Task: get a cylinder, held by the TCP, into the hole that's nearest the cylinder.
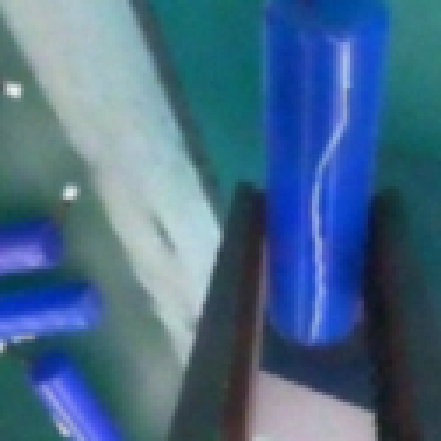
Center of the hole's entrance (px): x=325, y=322
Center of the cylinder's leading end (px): x=312, y=311
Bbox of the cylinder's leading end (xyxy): [267, 278, 357, 349]
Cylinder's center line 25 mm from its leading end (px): x=316, y=220
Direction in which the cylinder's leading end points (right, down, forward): [-0.01, 0.80, 0.60]
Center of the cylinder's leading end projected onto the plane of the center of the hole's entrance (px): x=313, y=322
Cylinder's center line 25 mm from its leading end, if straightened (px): x=308, y=219

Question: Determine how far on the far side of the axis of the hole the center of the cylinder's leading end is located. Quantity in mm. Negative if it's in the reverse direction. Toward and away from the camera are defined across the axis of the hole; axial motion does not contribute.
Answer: 0

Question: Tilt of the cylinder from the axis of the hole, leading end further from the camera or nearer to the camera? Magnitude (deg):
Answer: 1 deg further
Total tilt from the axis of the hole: 3 deg
